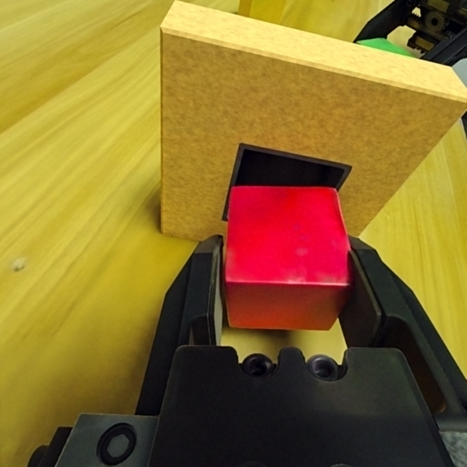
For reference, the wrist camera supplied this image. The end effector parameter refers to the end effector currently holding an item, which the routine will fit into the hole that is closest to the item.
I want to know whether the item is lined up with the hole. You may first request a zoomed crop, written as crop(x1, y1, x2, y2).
crop(150, 60, 440, 350)
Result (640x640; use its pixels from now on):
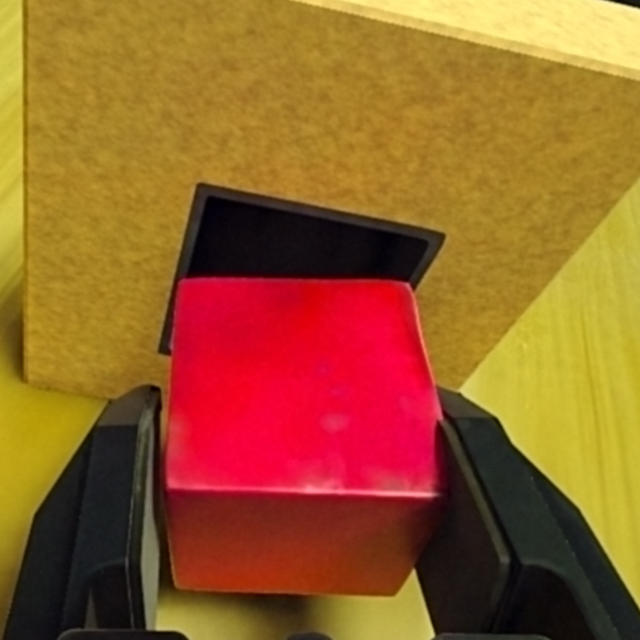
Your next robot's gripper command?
Tilt the item's tail end 2.3° towards the camera, pivoting on its leading end. Twist it 11.8° clockwise, as seen from its tail end. Shift the item 0.7 mm right and 3.7 mm towards the camera. Then guide it straight in.
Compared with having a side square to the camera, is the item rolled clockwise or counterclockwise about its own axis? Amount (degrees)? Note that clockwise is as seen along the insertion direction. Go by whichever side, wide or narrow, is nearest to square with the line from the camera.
7.0° clockwise
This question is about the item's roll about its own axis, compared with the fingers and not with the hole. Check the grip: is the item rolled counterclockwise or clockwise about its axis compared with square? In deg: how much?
1.6° clockwise
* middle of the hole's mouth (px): (287, 300)
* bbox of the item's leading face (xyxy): [176, 275, 416, 412]
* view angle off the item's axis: 52.0°
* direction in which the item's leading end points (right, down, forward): [0.05, -0.81, 0.58]
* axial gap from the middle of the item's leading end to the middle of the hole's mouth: 9.7 mm
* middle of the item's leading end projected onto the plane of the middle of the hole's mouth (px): (283, 314)
